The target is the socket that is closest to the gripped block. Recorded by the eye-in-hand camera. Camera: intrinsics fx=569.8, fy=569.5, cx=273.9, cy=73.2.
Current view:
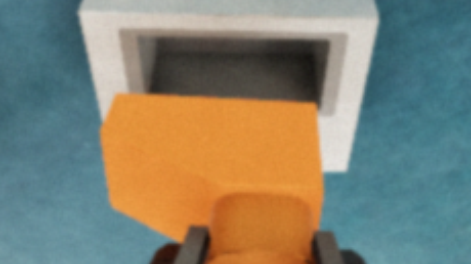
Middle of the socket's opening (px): (234, 75)
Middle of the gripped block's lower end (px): (216, 136)
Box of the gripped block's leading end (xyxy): [114, 92, 317, 176]
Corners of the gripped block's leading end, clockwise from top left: (114, 92), (317, 102), (307, 176), (123, 167)
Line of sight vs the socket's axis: 42.1°
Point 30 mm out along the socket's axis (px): (232, 137)
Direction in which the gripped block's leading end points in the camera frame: [0.01, -0.56, 0.83]
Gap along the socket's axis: 28 mm
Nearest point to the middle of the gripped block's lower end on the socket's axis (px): (232, 132)
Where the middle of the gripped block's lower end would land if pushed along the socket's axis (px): (219, 79)

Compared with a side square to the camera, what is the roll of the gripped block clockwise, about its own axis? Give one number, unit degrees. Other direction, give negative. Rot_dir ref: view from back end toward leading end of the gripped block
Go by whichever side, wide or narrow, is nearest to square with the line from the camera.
-6.4

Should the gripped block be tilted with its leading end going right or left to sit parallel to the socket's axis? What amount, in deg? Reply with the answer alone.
Left, 3.0°

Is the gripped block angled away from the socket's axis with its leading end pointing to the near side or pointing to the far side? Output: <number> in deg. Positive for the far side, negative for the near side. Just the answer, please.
7.8

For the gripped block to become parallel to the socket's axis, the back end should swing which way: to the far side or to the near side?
Far side
